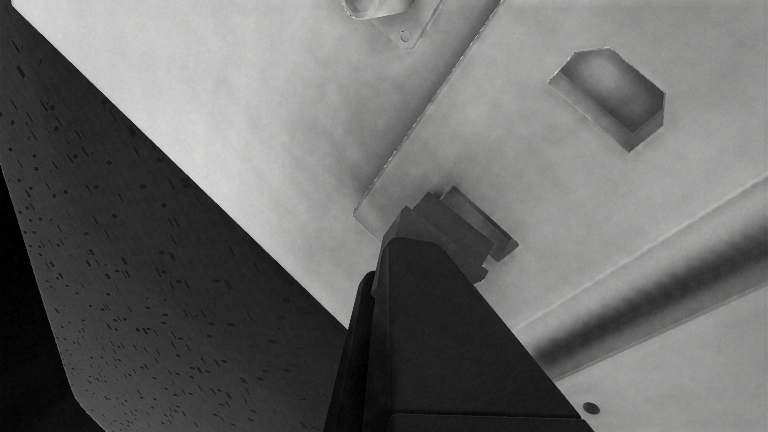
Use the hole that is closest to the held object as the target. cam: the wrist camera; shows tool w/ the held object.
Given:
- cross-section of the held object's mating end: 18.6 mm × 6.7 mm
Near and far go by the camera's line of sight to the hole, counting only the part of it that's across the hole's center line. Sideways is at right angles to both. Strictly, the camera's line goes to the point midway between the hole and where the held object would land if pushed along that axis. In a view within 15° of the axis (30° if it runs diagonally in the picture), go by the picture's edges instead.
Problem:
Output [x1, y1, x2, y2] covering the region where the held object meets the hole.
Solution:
[350, 110, 560, 320]
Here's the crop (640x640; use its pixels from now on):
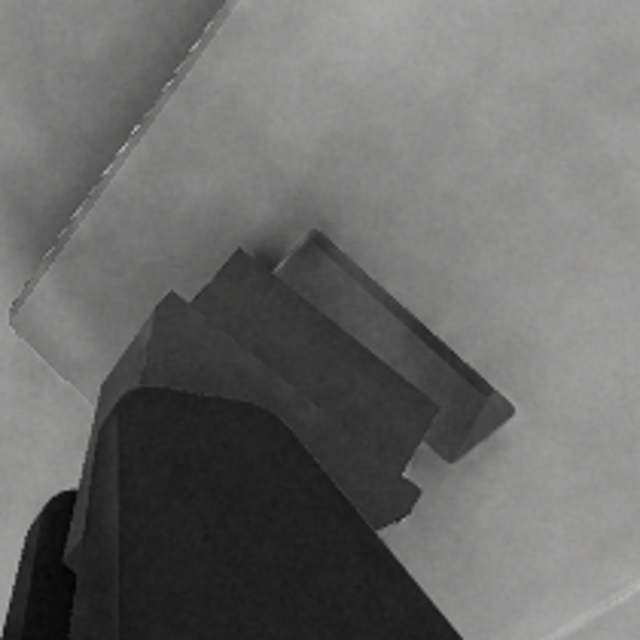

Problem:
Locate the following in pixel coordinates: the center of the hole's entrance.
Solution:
[382, 347]

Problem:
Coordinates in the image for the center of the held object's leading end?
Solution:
[316, 352]

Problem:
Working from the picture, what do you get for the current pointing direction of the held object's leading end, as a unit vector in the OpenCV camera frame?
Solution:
[0.51, -0.53, 0.68]

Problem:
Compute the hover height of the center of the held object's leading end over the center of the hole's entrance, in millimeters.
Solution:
1.8

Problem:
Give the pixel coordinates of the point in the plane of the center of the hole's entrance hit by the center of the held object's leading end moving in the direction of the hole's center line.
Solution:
[325, 341]

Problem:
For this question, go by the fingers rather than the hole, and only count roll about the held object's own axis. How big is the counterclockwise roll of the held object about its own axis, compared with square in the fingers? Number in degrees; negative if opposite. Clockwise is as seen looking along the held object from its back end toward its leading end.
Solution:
-1

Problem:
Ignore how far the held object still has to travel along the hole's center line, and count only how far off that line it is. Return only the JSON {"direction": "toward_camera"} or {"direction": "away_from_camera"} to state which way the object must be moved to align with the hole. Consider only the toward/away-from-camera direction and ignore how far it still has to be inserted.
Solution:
{"direction": "toward_camera"}

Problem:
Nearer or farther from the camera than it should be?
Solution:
farther

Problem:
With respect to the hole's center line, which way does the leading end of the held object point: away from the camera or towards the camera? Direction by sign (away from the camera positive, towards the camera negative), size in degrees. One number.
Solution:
-6

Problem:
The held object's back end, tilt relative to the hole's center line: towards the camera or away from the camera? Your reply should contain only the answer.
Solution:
Away

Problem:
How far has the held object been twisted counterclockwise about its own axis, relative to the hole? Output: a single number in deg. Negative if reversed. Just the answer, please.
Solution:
3

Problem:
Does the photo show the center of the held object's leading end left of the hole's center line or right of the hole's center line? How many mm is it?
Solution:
3.6 mm left

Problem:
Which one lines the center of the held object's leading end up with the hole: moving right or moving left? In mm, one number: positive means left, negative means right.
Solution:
-3.6

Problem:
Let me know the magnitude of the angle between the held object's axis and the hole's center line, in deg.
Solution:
7
